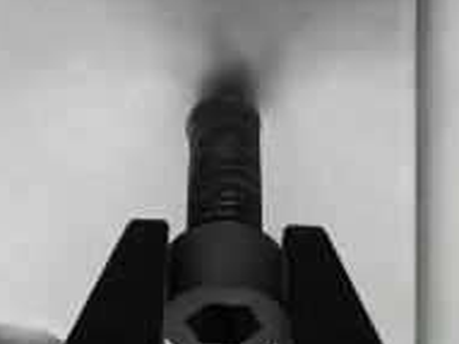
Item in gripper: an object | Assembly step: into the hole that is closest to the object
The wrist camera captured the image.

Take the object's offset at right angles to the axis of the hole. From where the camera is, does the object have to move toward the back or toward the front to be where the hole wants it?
back

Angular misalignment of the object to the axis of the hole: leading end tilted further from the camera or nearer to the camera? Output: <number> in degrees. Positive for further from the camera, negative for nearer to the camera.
-6

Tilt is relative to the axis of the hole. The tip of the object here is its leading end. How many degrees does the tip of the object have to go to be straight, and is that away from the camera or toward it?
6°, away from the camera

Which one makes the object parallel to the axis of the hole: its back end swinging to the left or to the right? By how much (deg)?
right, 4°

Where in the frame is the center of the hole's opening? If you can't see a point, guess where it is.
(223, 126)

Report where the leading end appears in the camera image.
(225, 122)

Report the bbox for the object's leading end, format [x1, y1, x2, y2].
[190, 97, 260, 147]

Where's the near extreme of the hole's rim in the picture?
(220, 96)

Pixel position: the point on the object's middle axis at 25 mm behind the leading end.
(223, 297)

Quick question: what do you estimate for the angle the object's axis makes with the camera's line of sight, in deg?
45°

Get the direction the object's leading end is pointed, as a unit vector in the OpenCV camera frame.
[0.01, -0.64, 0.77]

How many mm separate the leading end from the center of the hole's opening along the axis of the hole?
2 mm

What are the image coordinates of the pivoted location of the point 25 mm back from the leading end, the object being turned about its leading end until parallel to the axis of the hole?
(240, 278)

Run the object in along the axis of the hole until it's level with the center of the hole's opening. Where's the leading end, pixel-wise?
(224, 113)
